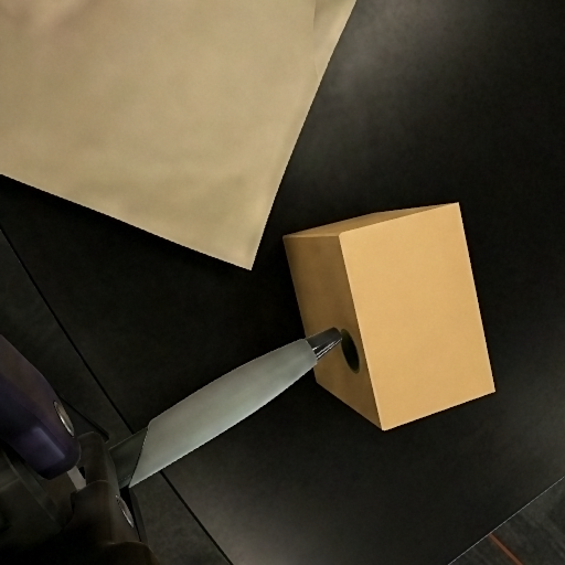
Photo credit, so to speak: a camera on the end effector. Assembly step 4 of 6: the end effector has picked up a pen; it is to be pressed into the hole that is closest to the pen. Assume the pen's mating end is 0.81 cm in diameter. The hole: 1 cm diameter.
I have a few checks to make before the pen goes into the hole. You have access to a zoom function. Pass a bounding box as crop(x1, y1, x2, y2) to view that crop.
crop(200, 240, 370, 410)
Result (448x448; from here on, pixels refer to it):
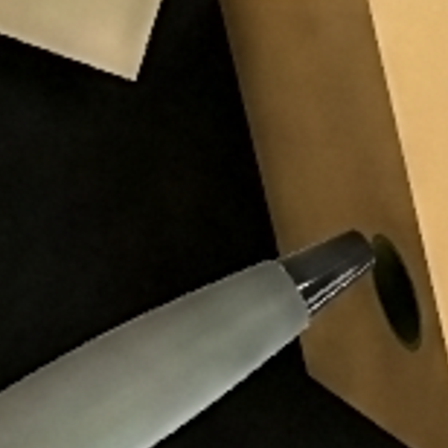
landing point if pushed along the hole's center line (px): [392, 238]
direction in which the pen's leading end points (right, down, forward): [0.84, -0.47, 0.27]
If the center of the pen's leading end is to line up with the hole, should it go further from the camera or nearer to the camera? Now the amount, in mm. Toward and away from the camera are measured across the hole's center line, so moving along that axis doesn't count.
further, 4.1 mm
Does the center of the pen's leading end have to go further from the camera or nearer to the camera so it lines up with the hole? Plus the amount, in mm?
further, 4.1 mm
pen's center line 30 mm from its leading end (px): [79, 418]
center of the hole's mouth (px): [395, 292]
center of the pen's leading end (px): [364, 246]
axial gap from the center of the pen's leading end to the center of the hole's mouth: 2.8 mm
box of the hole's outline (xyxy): [372, 241, 418, 344]
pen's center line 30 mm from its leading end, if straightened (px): [47, 342]
